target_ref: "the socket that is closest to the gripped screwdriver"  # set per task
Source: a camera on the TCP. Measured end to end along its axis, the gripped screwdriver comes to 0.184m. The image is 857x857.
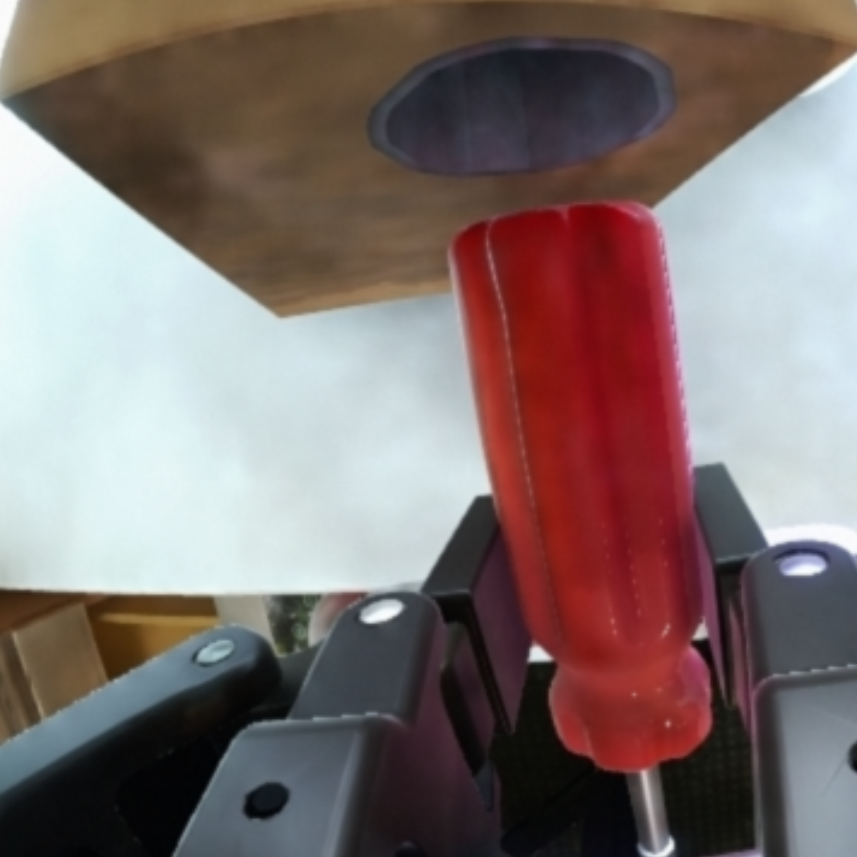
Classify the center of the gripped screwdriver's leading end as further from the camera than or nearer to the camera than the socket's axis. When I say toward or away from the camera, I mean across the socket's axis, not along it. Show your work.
Leading end at x=550, y=212, socket at x=523, y=120
Gap along the axis ≈ 7.6 mm
Pushed straight in, it lands at x=544, y=161
Its miss has a component of 43.4 px further from the camera
Scale that way ≈ 3.07 px/mm
Offset = 43.4 / 3.07 = 14.1 mm
Answer: further
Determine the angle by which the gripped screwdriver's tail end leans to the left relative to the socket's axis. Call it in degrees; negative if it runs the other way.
-1
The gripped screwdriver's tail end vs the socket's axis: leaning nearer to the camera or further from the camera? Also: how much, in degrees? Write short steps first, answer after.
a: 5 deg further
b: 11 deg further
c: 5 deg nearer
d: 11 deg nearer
If it were straight, the gripped screwdriver would be seen about 73° from end-on
It's seen about 84° from end-on
Its tail end leans 84 - 73 = 11° further from the camera, so its leading end points nearer to the camera
Answer: b
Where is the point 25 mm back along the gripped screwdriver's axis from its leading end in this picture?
x=577, y=389
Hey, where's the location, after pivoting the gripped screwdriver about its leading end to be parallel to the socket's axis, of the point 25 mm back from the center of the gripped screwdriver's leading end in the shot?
x=576, y=392
